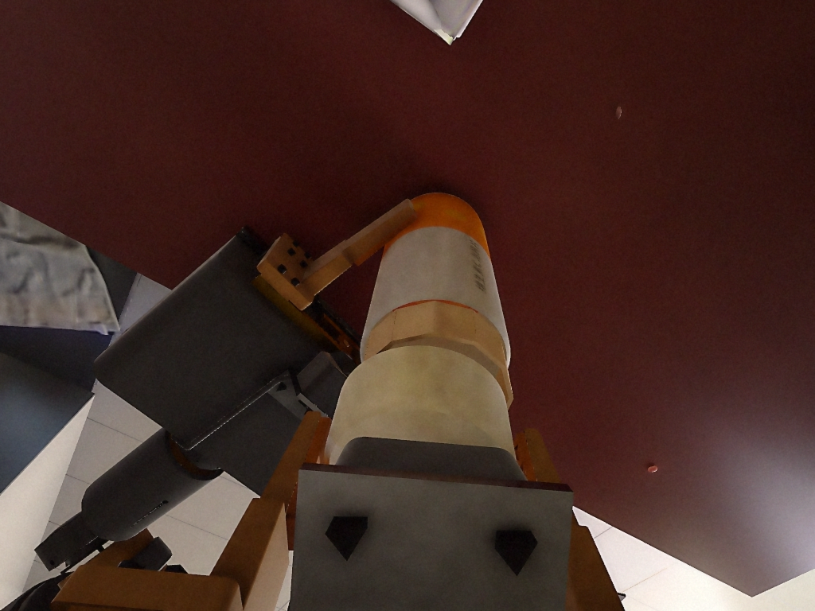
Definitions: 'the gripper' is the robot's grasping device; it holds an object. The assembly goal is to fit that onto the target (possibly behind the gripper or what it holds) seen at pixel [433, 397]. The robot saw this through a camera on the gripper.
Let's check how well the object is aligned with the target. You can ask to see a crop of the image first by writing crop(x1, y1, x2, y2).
crop(310, 270, 600, 560)
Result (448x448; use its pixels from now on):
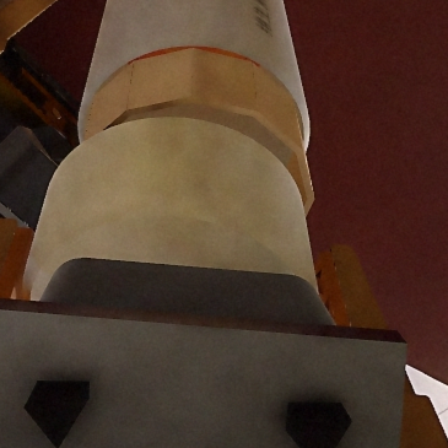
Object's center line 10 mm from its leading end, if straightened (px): x=171, y=260
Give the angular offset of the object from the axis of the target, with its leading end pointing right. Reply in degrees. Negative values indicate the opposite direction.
0.4
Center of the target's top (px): x=191, y=196
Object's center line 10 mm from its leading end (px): x=171, y=260
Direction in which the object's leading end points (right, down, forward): [0.06, -0.50, 0.86]
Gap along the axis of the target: 2.5 mm
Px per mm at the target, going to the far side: 3.8
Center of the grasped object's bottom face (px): x=173, y=222
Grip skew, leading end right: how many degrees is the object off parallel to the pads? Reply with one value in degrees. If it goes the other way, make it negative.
0.2
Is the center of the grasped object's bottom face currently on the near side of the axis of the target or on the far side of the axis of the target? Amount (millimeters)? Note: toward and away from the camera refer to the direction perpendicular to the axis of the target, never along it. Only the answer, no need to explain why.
4.6 mm to the far side
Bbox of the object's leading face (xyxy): [45, 116, 304, 310]
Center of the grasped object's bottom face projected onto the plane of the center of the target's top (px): x=173, y=213
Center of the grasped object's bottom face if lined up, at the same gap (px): x=191, y=205
